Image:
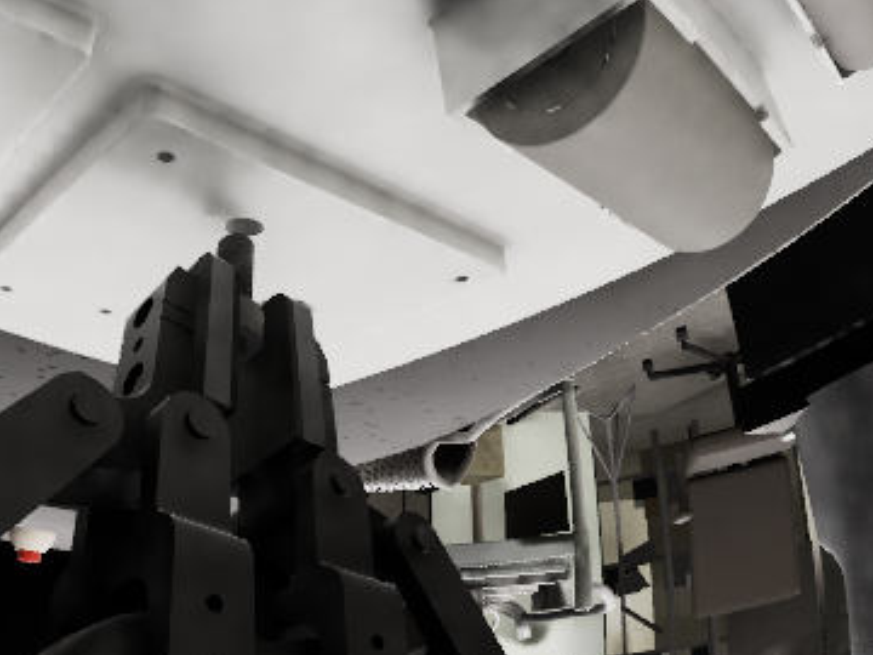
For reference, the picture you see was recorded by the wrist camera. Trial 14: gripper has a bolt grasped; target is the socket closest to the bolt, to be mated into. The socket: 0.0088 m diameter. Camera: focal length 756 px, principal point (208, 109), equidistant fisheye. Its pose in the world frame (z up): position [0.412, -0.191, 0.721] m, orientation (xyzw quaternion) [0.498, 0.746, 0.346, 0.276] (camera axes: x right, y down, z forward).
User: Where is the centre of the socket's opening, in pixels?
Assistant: (243, 227)

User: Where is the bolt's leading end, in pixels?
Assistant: (235, 246)

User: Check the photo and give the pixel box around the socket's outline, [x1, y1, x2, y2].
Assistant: [224, 218, 263, 237]

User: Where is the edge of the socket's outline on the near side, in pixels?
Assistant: (244, 218)

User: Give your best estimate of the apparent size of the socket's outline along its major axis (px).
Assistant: 39 px

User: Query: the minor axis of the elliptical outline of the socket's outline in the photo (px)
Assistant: 19 px

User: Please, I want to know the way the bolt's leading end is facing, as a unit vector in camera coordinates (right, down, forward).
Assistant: [0.07, -0.54, 0.84]

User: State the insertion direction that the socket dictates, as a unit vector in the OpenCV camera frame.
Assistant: [0.07, -0.79, 0.61]

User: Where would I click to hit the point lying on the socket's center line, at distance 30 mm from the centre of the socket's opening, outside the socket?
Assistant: (237, 352)

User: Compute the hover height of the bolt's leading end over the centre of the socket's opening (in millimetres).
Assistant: 6.1 mm

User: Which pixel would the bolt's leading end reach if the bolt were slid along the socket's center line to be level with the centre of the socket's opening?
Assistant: (237, 221)

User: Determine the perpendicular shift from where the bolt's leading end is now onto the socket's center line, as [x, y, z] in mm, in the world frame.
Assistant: [1.9, 2.4, 0.0]

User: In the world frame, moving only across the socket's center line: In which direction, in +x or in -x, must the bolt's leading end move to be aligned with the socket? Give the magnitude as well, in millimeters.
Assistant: +x, 1.9 mm

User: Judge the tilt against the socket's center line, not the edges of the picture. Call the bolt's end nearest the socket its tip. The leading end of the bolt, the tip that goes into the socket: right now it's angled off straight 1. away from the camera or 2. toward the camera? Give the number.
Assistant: 1

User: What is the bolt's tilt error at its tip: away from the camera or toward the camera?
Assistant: The tip is off by 20° away from the camera.

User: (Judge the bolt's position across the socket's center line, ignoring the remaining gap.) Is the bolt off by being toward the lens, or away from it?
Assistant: Toward the lens, 2.7 mm.

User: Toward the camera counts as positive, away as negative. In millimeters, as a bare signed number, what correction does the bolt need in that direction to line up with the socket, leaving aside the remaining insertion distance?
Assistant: -2.7

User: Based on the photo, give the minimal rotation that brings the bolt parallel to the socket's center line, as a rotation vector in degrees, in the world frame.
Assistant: [-8, 18, 0]
